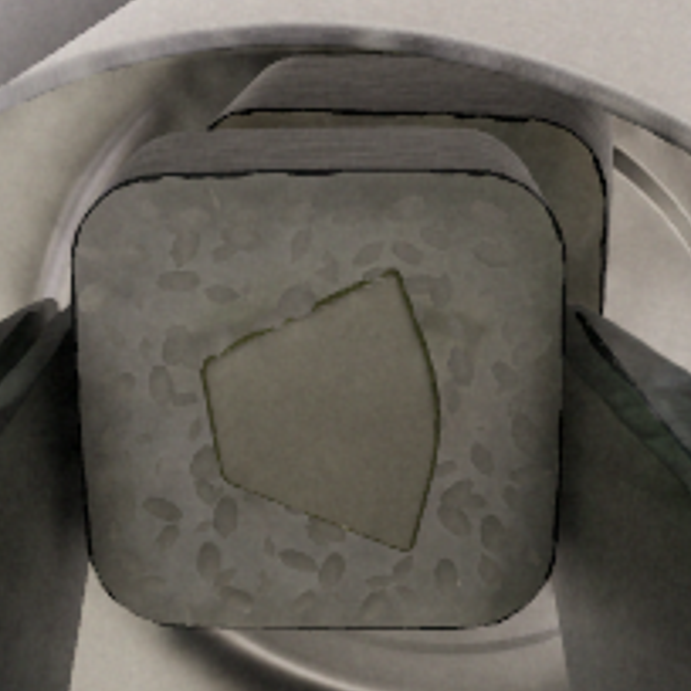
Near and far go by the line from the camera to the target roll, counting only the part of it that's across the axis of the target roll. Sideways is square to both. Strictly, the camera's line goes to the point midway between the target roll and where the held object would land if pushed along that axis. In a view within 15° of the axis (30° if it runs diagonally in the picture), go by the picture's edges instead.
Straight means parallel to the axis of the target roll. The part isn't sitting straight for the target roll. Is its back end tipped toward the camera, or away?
Toward

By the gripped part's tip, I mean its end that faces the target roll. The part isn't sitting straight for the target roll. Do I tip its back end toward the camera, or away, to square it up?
Away

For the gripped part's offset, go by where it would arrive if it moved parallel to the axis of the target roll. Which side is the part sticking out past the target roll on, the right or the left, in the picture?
left

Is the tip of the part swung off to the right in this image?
No.

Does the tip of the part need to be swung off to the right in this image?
Yes.

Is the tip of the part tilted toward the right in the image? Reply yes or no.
no
